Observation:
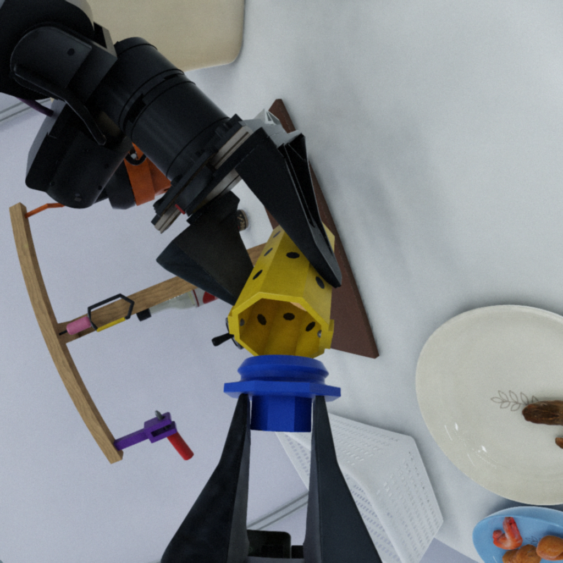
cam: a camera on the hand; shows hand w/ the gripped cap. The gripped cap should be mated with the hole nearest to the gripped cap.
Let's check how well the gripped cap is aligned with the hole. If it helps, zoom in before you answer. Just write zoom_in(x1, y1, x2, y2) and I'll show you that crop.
zoom_in(180, 250, 370, 440)
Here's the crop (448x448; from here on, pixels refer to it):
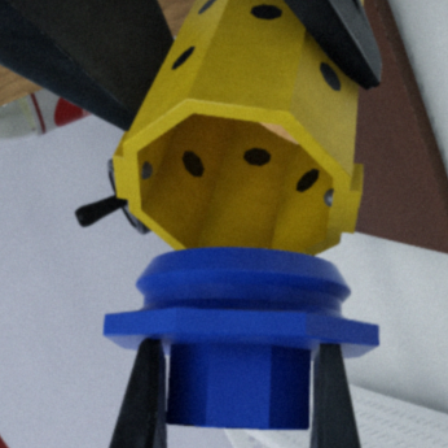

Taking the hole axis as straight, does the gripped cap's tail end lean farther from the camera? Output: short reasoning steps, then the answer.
If it were straight, the gripped cap would be seen about 50° from end-on
It's seen about 78° from end-on
Its tail end leans 78 - 50 = 28° farther from the camera, so its leading end points closer to the camera
Answer: yes

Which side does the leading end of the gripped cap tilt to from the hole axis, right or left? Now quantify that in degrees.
left, 11°
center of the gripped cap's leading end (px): (244, 269)
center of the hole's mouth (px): (233, 197)
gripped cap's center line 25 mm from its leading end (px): (238, 405)
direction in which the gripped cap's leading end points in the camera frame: [0.04, -0.88, 0.48]
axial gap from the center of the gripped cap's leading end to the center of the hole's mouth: 18.7 mm
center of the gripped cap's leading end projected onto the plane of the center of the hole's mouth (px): (259, 200)
